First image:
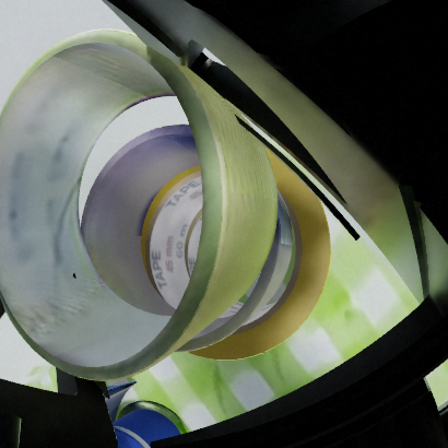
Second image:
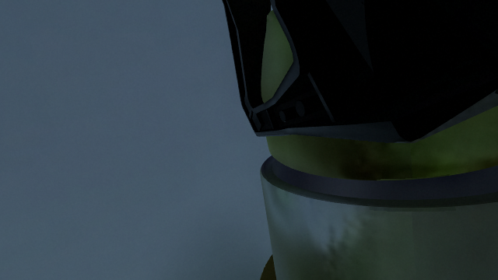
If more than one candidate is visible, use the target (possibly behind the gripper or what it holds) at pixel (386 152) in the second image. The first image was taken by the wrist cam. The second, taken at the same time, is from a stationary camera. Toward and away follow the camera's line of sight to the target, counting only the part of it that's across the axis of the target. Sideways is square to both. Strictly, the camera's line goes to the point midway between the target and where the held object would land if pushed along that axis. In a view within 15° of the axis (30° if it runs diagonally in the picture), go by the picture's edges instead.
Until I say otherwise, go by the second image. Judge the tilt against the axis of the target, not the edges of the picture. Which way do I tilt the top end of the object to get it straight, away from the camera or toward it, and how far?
Away from the camera, 8 degrees

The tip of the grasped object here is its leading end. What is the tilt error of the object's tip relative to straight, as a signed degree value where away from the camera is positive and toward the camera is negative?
+8°

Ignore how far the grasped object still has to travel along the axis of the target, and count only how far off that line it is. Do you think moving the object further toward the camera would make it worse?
No

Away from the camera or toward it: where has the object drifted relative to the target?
Away from it
